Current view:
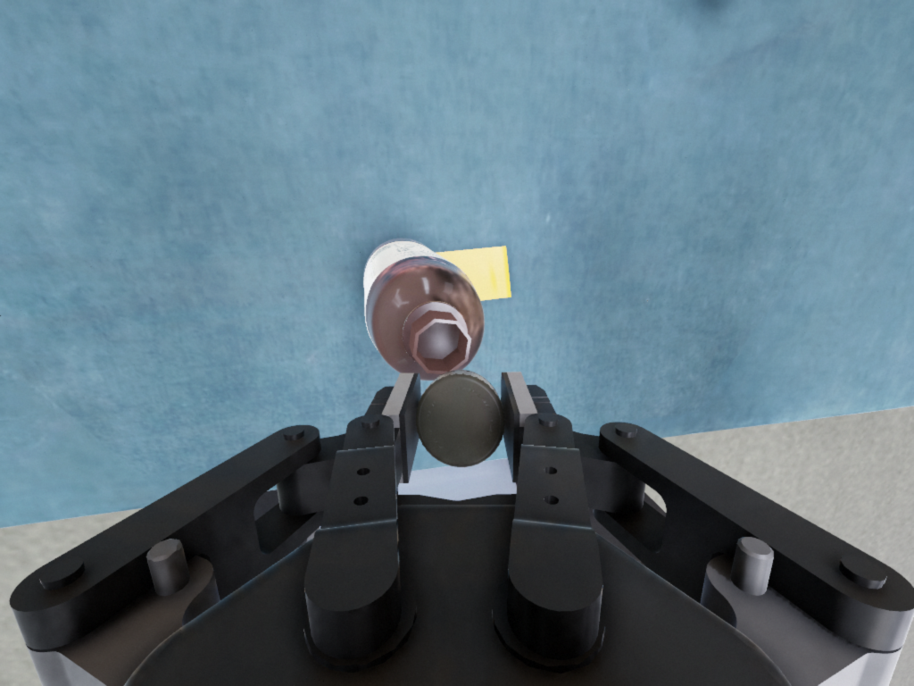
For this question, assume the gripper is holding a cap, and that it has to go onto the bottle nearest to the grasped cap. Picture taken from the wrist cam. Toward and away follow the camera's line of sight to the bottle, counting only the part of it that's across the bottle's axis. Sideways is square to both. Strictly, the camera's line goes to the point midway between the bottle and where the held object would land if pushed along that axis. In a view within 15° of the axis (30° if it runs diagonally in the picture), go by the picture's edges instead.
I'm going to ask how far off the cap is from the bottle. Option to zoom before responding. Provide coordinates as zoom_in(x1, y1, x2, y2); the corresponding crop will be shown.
zoom_in(310, 240, 540, 470)
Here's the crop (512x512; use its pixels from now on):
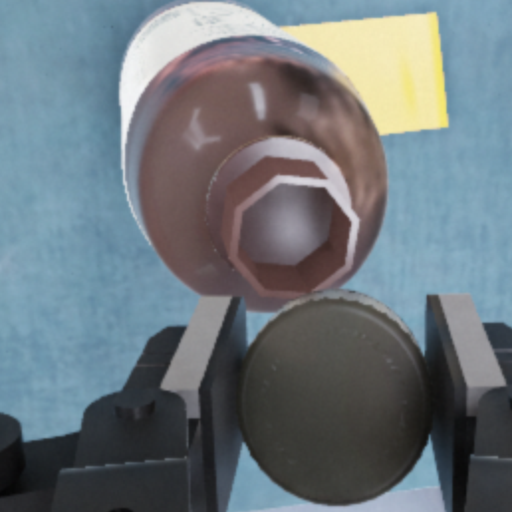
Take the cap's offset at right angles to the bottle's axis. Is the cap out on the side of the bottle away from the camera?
Yes
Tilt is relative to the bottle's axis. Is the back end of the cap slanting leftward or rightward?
It slants leftward.
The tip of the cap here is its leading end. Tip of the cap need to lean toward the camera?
Yes
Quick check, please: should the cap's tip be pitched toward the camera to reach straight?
Yes
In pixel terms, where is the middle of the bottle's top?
[294, 238]
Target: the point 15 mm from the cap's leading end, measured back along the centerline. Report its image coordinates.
[335, 398]
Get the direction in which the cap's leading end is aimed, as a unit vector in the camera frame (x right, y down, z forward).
[0.03, 0.01, 1.00]
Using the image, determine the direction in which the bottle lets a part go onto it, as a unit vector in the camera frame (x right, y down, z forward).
[-0.21, -0.29, 0.93]
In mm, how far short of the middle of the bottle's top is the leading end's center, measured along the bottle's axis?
27.9 mm
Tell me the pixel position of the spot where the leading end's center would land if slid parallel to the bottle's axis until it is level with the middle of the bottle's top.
[304, 318]
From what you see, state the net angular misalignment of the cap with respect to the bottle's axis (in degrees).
22°
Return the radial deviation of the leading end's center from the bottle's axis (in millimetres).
16.2 mm
